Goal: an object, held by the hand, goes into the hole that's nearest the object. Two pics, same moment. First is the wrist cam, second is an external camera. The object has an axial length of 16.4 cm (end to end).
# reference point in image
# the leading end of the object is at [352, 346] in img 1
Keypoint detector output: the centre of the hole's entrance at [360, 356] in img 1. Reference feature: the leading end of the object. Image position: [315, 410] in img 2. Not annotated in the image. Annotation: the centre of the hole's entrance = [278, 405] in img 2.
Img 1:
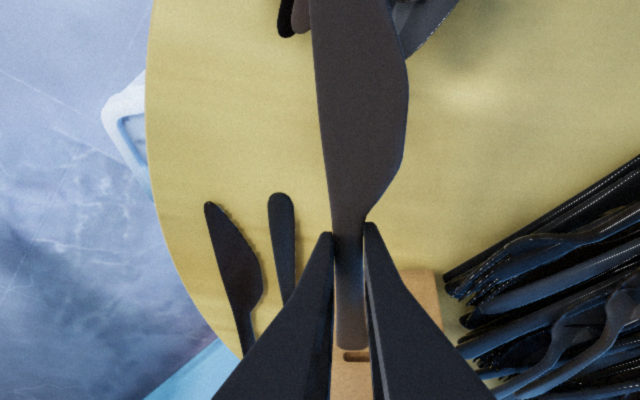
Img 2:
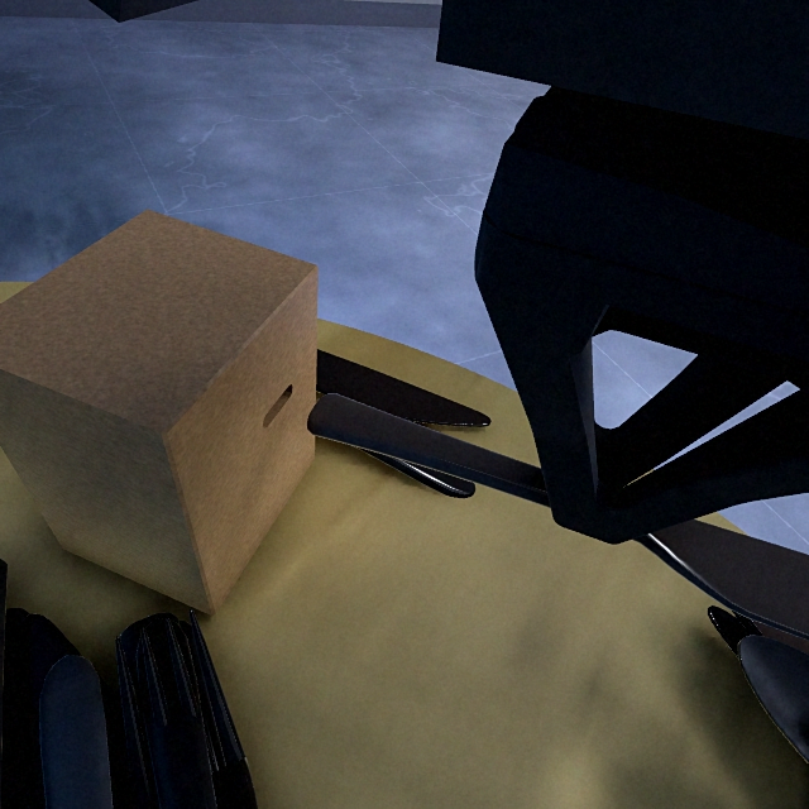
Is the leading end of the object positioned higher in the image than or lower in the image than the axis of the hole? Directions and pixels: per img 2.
higher
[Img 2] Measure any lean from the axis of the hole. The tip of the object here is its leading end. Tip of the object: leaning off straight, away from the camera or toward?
Away
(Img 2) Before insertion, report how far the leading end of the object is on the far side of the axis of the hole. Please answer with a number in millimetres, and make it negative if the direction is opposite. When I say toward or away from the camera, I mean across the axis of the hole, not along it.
+2
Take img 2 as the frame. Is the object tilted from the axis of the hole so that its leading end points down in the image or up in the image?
down
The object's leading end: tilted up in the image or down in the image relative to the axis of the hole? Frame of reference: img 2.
down
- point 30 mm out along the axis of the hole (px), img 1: [359, 317]
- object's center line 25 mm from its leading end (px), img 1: [351, 314]
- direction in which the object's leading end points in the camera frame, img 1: [0.07, 0.69, 0.72]
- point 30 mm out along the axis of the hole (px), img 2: [390, 448]
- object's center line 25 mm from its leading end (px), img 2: [408, 442]
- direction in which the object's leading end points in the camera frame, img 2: [-0.93, -0.31, 0.19]
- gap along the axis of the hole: 9 mm
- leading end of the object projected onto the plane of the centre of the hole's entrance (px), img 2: [284, 398]
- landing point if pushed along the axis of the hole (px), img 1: [353, 356]
